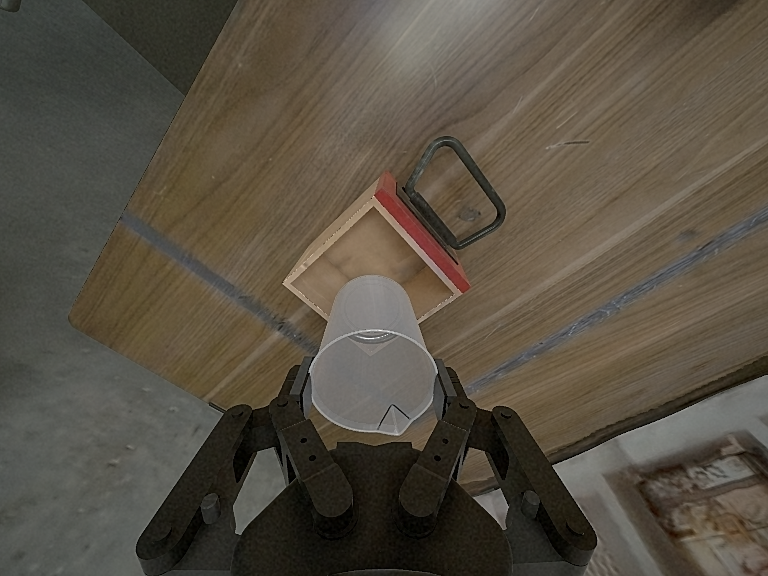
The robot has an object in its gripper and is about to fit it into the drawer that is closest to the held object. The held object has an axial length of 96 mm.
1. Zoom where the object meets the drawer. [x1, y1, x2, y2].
[250, 110, 550, 410]
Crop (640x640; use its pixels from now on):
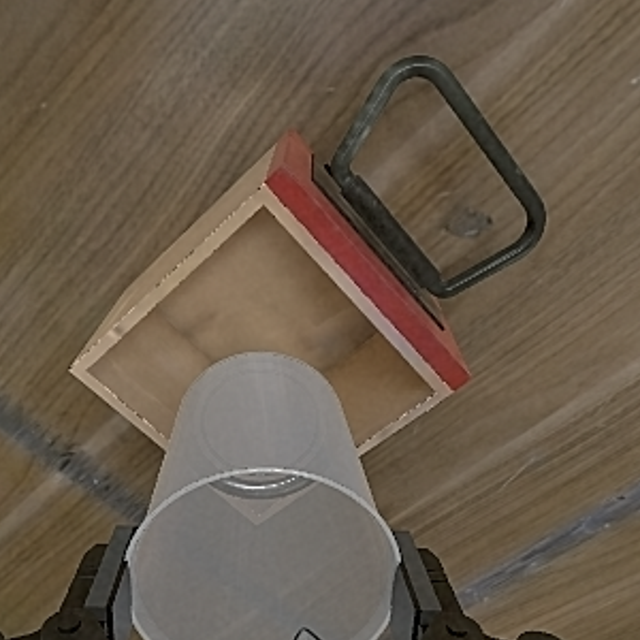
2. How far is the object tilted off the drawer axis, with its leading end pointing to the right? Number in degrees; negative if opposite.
-4
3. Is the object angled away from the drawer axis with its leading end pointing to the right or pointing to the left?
Left
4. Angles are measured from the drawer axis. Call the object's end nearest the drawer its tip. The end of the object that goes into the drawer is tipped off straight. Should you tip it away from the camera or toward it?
toward
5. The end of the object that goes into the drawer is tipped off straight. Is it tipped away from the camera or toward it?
away
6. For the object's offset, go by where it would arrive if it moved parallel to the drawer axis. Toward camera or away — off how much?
15.1 mm away from the camera.
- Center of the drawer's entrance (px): [260, 382]
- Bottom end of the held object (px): [260, 422]
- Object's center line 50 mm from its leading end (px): [261, 491]
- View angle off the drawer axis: 30°
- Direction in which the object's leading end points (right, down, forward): [-0.05, -0.40, 0.91]
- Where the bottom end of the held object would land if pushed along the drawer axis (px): [262, 413]
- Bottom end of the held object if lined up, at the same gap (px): [259, 390]
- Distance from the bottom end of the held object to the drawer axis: 15.3 mm
